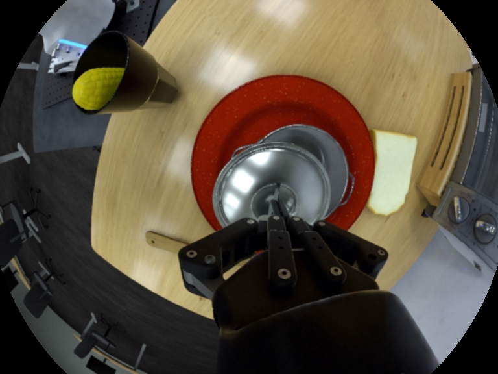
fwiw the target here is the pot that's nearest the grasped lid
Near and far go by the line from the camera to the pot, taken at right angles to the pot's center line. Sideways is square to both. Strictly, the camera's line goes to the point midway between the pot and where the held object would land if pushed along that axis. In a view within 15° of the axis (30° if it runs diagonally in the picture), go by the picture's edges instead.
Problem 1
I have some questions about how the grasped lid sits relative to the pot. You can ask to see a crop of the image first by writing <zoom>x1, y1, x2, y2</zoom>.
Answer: <zoom>120, 10, 390, 280</zoom>
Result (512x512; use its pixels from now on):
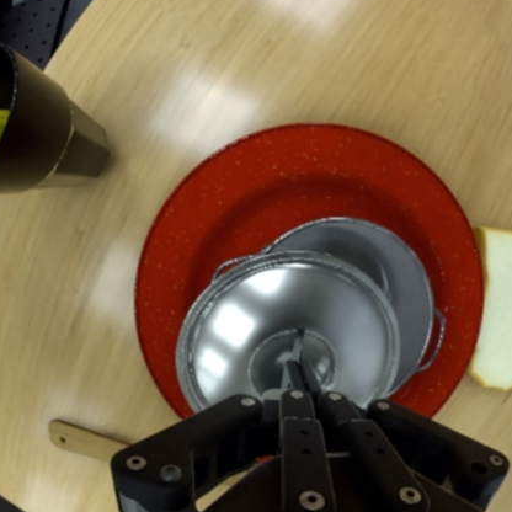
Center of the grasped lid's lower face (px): x=291, y=362
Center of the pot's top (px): x=341, y=326
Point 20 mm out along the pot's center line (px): x=351, y=337
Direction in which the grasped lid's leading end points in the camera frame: [-0.01, -0.41, 0.91]
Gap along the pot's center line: 11.3 mm
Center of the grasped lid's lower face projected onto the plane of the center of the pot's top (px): x=289, y=355
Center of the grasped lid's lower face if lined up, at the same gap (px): x=346, y=332
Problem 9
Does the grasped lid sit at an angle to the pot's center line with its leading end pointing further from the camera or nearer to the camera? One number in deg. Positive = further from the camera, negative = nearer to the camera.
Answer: -6
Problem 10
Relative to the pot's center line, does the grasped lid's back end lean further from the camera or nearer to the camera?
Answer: Further
